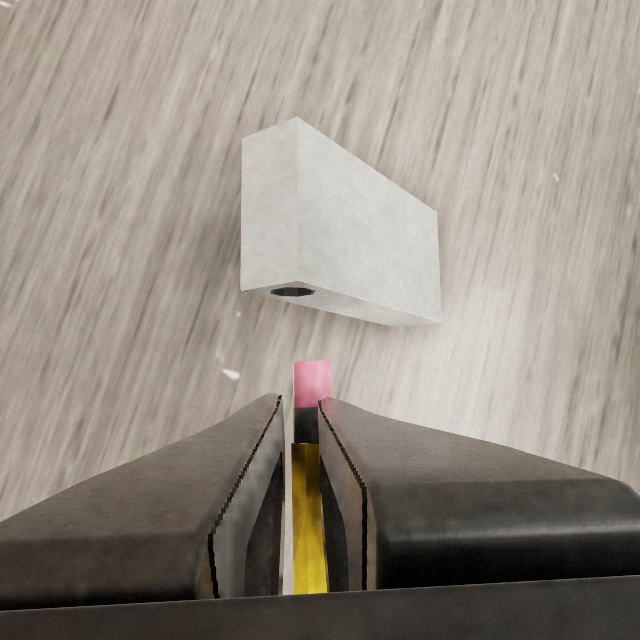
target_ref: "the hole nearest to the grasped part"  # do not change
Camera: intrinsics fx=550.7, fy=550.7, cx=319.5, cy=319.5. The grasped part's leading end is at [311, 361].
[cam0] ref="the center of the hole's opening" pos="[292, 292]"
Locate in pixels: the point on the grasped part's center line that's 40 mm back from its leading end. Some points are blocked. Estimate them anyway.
[316, 569]
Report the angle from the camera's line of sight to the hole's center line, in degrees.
78 degrees
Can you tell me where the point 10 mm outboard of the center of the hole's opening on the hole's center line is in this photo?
[292, 336]
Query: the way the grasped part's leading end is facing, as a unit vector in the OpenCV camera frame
[-0.03, -0.98, 0.17]
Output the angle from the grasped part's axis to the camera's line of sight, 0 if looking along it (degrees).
84 degrees
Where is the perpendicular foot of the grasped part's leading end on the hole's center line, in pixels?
[293, 365]
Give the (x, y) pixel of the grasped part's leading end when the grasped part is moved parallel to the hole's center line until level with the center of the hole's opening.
[310, 284]
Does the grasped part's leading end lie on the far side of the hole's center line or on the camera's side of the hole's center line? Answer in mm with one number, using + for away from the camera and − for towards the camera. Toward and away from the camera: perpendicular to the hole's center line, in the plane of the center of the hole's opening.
-8
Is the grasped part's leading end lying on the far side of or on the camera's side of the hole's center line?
camera's side
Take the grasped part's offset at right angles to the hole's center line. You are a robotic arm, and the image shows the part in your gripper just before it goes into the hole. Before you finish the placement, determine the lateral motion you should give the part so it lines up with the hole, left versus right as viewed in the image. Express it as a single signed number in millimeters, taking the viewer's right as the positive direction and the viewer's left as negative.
-4 mm
